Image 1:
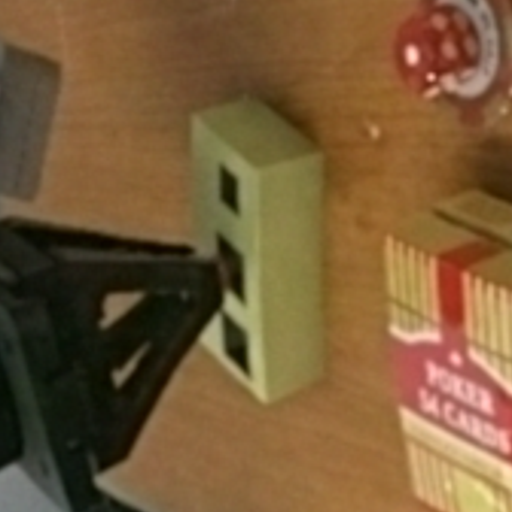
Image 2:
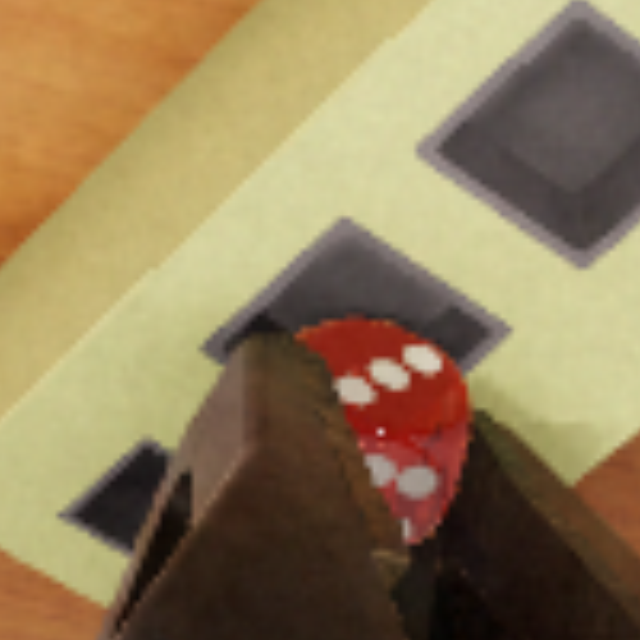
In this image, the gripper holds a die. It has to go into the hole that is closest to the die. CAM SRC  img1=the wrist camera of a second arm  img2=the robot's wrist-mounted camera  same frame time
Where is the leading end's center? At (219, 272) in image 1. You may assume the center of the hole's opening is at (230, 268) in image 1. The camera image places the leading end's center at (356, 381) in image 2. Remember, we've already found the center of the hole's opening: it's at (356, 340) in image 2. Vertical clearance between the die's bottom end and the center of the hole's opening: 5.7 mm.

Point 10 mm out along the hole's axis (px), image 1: (210, 276)
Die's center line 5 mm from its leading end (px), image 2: (358, 416)
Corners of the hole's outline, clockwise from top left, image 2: (217, 348), (345, 231), (495, 331), (366, 441)
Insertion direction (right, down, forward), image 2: [-0.04, -0.49, 0.87]
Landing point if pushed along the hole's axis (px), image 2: (355, 343)
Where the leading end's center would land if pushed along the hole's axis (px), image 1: (230, 268)

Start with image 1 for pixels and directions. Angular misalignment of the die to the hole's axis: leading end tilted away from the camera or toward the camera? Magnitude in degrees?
1° toward

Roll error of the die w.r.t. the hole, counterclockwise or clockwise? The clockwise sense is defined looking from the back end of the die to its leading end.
Counterclockwise

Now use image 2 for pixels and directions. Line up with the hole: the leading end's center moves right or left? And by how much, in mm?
0 mm
